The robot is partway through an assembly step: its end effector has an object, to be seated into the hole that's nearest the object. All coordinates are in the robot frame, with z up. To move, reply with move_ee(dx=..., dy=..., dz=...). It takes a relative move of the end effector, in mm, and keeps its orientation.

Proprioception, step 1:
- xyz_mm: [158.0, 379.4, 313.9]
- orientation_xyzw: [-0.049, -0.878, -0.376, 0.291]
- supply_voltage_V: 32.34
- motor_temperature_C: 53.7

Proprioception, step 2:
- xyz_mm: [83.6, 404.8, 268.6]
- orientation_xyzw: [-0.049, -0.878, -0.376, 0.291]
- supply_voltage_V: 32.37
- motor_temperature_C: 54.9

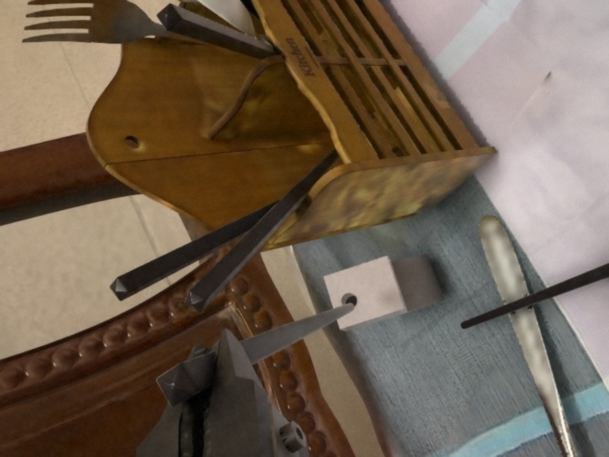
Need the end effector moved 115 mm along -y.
move_ee(dx=0.0, dy=-115.0, dz=0.0)
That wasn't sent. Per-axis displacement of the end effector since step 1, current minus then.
[-74.4, 25.4, -45.3]
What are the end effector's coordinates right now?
[83.6, 404.8, 268.6]
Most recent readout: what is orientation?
[-0.049, -0.878, -0.376, 0.291]
